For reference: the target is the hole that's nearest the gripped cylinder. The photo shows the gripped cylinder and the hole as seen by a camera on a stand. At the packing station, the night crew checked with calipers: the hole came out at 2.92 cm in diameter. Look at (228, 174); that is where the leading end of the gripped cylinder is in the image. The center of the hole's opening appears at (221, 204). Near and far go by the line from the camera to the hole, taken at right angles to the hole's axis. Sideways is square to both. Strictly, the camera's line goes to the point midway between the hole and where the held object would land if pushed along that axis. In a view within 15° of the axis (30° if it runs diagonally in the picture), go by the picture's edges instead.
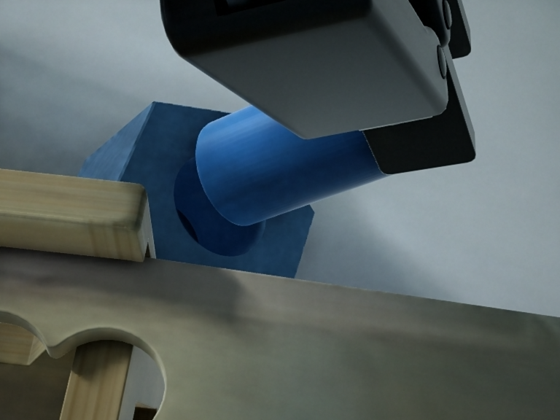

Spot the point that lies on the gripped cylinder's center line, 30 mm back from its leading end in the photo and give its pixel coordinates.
(324, 137)
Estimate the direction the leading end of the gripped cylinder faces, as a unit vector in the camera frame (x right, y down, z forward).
[-0.82, 0.29, 0.50]
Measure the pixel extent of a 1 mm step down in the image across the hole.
3.7
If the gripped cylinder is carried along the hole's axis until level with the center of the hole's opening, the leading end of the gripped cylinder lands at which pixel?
(211, 186)
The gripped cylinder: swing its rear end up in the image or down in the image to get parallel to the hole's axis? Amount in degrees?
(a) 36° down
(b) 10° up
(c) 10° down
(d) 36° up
b
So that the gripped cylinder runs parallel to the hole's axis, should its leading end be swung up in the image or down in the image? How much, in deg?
Down, 10°
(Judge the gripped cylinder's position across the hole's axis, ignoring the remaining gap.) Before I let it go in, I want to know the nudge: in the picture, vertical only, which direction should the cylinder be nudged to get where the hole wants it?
Down
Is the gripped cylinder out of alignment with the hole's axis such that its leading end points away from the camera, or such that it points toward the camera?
Toward
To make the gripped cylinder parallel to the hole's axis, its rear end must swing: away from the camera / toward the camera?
Toward
